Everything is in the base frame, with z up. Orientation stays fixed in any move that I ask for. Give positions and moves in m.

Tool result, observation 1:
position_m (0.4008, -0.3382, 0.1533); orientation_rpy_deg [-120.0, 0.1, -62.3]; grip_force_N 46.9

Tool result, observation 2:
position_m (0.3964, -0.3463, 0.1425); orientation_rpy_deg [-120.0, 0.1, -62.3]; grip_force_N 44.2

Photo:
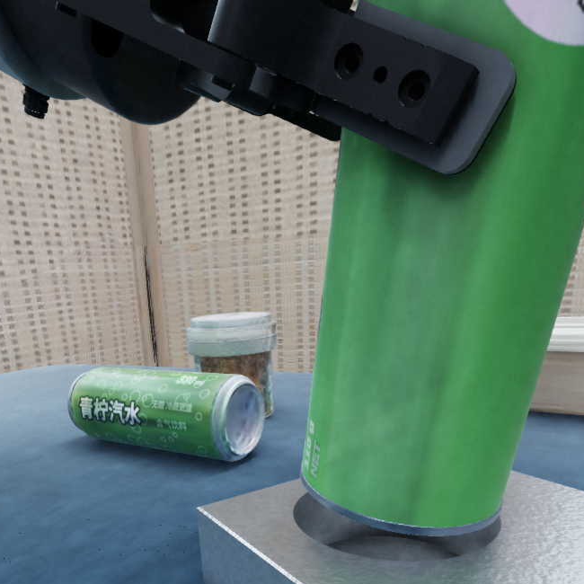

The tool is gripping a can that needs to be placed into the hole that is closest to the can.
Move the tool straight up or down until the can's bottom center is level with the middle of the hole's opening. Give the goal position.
(0.3964, -0.3463, 0.1333)
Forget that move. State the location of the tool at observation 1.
(0.4008, -0.3382, 0.1533)
